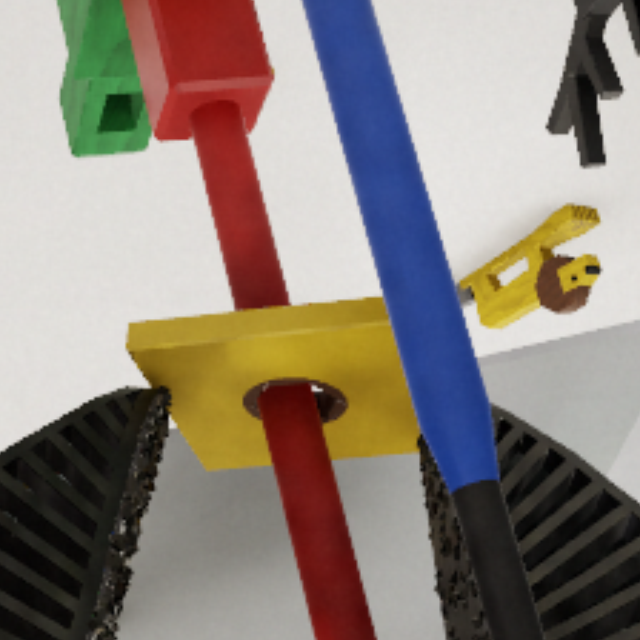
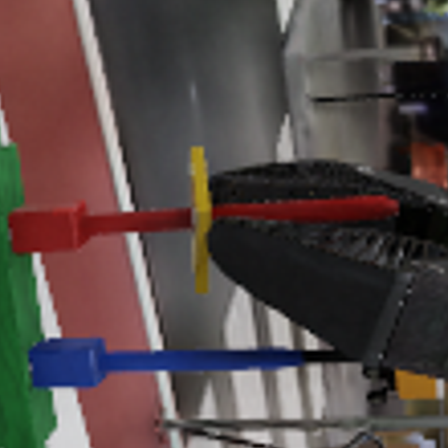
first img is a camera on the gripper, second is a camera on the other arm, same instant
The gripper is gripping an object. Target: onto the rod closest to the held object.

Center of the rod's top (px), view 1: (214, 114)
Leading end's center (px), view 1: (296, 374)
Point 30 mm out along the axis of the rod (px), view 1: (276, 360)
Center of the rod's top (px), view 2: (82, 225)
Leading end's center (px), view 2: (193, 220)
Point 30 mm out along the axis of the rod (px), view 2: (187, 219)
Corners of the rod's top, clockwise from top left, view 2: (72, 209), (86, 199), (92, 242), (78, 252)
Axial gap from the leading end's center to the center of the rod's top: 32.0 mm
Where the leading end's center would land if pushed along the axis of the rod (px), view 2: (80, 227)
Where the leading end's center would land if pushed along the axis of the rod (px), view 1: (229, 112)
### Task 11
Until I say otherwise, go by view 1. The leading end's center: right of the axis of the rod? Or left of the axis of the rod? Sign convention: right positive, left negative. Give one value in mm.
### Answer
1.6
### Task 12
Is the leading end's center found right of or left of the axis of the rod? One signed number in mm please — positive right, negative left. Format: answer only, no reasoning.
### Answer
1.6
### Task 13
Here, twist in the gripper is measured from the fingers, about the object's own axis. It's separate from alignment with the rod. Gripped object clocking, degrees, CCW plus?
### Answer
+19°
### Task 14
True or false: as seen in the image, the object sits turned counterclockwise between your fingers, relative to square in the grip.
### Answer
True
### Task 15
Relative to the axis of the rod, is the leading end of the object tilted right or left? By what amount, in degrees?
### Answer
14 degrees right
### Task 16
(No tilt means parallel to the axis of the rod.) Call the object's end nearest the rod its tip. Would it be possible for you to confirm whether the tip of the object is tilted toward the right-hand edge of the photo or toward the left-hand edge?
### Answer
It is tilted toward the right-hand edge.
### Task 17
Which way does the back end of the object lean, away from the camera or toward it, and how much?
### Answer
Toward the camera, 11 degrees.
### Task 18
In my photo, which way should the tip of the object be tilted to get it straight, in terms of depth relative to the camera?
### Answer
Toward the camera
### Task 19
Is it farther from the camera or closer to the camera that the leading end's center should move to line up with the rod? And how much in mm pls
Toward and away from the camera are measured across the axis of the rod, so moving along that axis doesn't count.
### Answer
0.5 mm closer
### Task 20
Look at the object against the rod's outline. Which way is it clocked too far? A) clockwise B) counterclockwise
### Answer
B
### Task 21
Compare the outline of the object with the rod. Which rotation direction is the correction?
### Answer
Clockwise
